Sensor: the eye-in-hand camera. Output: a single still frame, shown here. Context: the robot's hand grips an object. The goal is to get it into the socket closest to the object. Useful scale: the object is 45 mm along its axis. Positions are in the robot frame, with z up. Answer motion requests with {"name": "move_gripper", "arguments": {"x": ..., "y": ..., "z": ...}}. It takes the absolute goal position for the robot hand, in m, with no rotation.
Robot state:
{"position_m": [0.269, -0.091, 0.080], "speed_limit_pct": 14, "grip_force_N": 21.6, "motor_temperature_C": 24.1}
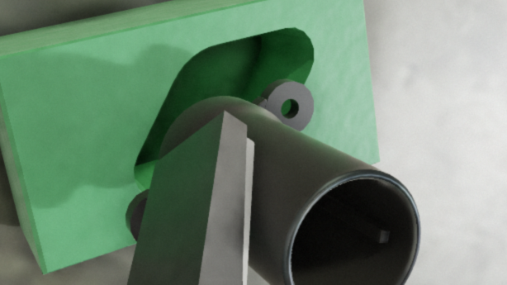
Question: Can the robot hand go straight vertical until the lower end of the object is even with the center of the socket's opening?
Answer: {"name": "move_gripper", "arguments": {"x": 0.269, "y": -0.091, "z": 0.067}}

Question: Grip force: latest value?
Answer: 21.6 N

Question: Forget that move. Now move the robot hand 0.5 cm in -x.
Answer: {"name": "move_gripper", "arguments": {"x": 0.264, "y": -0.091, "z": 0.080}}
